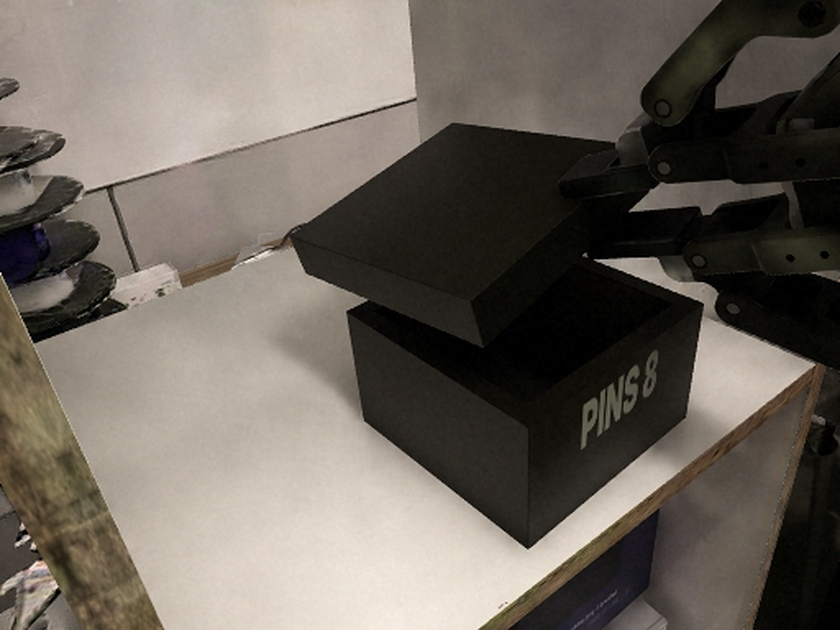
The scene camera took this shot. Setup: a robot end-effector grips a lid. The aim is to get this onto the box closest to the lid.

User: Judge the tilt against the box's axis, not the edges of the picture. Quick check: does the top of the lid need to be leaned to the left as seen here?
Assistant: No.
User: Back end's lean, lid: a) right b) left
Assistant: b
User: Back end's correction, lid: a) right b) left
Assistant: a
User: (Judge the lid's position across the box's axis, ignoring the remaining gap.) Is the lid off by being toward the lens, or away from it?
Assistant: Away from the lens, 16.0 mm.
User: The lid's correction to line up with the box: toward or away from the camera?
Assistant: Toward
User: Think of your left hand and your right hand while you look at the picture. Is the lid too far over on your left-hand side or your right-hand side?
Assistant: It's too far over on the left-hand side.
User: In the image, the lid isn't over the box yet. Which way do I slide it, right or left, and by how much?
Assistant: Right, 18.6 mm
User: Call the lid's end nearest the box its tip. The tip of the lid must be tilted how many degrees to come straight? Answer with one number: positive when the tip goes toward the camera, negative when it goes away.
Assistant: +6°
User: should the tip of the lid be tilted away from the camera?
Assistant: no
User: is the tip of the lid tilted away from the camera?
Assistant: yes
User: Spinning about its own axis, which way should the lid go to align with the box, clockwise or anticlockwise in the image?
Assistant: It should go clockwise.
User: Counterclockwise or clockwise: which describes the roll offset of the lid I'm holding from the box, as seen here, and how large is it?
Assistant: Counterclockwise, 4°.
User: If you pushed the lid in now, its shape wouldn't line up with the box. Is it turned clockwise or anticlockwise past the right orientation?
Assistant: It's turned anticlockwise past it.
